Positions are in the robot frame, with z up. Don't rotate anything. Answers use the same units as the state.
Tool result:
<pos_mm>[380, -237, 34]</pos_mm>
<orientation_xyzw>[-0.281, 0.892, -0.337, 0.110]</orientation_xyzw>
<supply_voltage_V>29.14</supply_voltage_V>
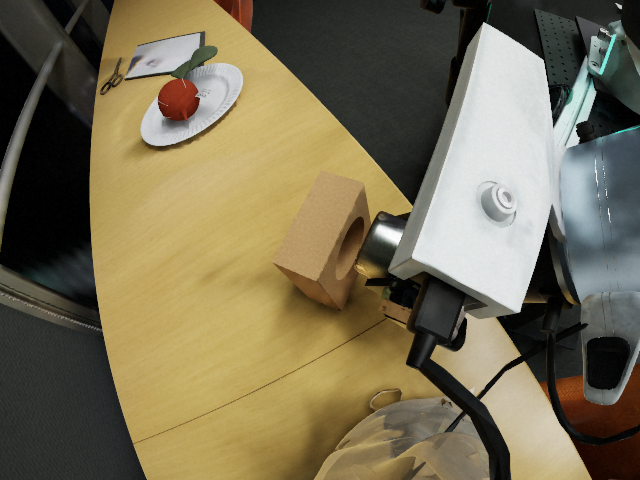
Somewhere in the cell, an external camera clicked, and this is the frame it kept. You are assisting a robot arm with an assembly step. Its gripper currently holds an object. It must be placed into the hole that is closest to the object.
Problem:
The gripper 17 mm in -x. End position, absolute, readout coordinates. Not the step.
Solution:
[363, -237, 34]
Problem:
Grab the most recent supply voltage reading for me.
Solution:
29.14 V
